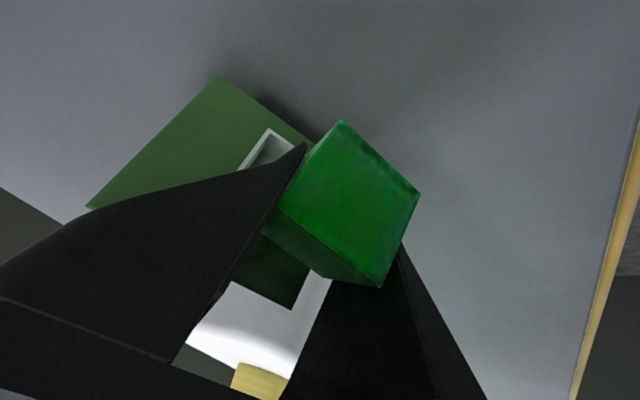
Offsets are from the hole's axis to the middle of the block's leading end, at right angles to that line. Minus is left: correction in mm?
-11 mm
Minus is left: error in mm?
11 mm
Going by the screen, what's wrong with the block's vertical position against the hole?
It's low
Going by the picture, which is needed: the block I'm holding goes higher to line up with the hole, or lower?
higher
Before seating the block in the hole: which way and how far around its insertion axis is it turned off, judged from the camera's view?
clockwise 6°
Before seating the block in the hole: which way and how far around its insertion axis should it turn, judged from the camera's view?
counterclockwise 6°
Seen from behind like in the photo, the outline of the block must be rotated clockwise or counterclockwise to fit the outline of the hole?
counterclockwise
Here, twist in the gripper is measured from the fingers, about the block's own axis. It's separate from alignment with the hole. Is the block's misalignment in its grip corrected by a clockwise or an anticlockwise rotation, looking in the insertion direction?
Anticlockwise
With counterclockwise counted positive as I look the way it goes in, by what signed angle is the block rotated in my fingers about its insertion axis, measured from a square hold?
-6°
